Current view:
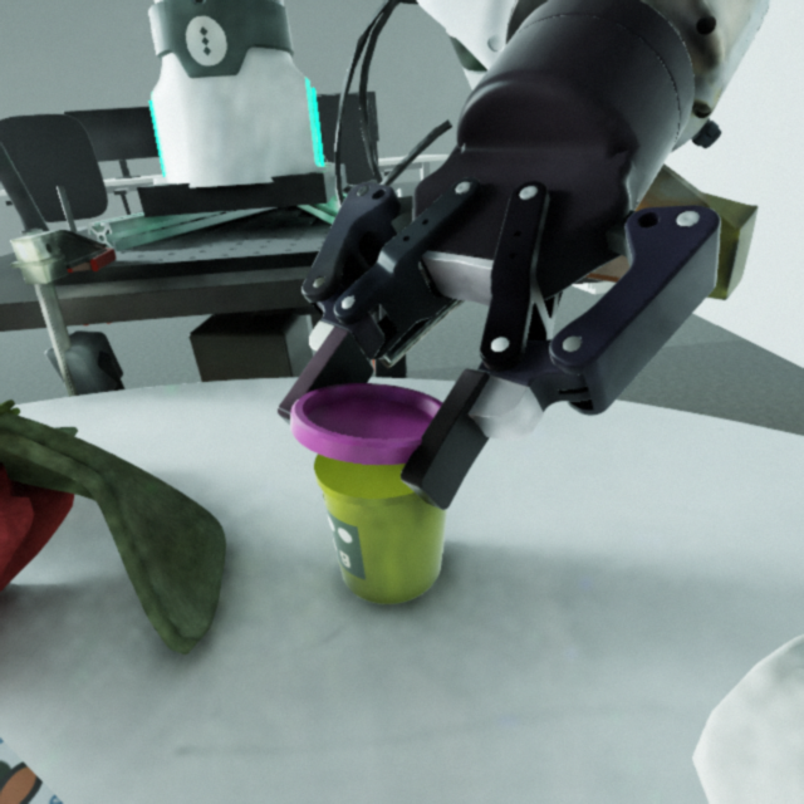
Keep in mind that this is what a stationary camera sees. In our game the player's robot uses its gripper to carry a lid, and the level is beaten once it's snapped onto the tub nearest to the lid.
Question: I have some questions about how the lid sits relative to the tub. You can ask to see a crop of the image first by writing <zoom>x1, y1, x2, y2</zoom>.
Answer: <zoom>250, 330, 510, 590</zoom>
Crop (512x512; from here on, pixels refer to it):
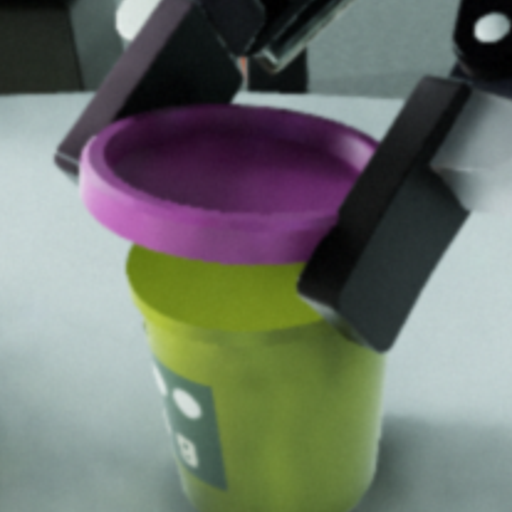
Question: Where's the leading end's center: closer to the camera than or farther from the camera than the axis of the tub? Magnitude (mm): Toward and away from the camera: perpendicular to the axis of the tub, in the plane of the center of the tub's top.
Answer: 5 mm closer
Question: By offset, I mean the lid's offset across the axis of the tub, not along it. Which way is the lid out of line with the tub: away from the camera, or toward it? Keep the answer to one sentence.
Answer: It is out of line toward the camera.
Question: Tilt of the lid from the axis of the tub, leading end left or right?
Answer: left
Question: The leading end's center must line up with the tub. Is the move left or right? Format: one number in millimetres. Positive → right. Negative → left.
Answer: 3
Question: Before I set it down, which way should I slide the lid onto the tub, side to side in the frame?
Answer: Right
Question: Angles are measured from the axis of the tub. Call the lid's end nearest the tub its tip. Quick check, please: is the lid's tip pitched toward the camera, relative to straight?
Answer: Yes
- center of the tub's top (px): (264, 247)
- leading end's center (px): (241, 191)
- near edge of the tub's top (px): (274, 330)
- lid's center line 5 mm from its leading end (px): (243, 162)
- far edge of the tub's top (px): (256, 182)
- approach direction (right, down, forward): [0.07, 0.90, 0.44]
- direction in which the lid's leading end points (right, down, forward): [-0.08, 0.93, 0.35]
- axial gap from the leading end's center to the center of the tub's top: 14 mm
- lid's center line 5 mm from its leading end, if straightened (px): (238, 163)
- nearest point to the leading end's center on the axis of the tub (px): (257, 175)
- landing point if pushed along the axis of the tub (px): (249, 266)
